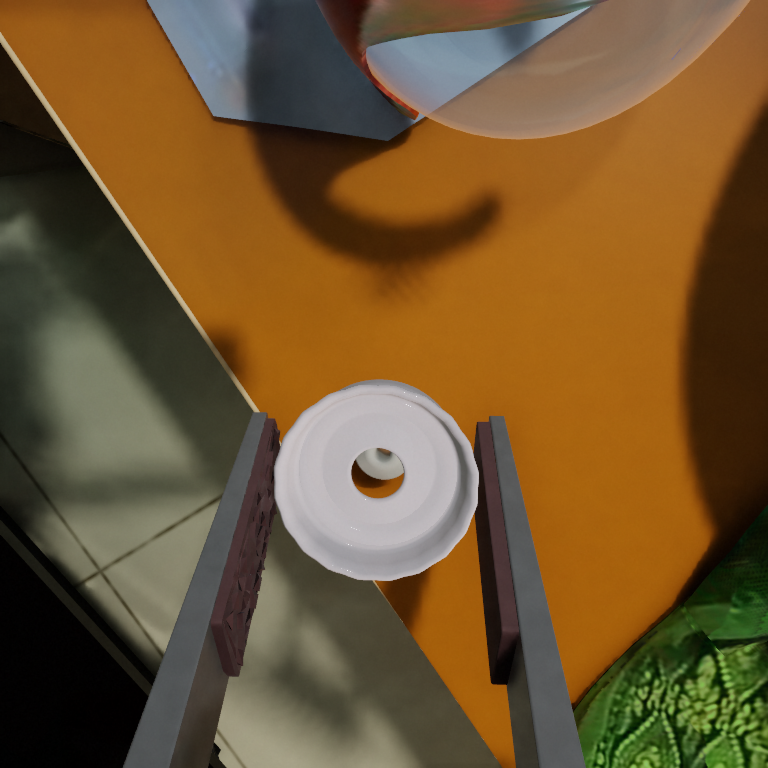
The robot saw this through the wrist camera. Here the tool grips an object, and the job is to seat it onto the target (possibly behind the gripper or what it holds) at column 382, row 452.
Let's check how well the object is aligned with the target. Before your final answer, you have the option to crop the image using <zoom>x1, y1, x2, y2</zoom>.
<zoom>220, 350, 450, 580</zoom>
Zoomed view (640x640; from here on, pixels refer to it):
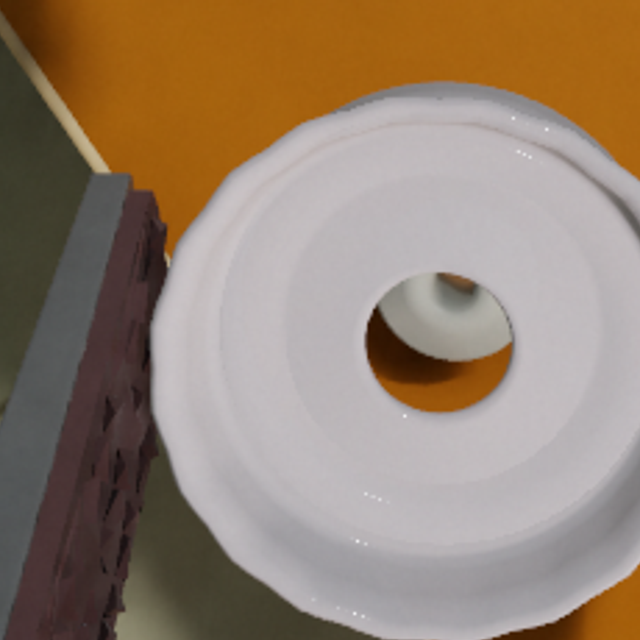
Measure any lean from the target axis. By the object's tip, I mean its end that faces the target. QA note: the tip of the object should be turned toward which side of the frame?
Right
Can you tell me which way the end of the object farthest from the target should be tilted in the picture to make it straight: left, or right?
Left
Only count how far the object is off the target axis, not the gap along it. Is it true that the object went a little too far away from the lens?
No
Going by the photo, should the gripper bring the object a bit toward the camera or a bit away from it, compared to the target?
A bit away from the camera, 2.3 mm.
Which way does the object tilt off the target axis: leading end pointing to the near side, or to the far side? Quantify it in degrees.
Far side, 2 degrees
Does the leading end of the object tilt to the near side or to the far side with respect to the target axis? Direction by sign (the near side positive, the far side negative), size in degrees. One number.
-2
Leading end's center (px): (445, 296)
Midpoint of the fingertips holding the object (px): (440, 270)
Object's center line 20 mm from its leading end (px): (434, 367)
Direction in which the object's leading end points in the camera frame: [0.04, -0.18, 0.98]
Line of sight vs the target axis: 19 degrees
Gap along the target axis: 10.9 mm
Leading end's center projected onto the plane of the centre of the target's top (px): (458, 263)
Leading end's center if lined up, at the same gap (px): (440, 318)
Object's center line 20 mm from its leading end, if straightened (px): (417, 369)
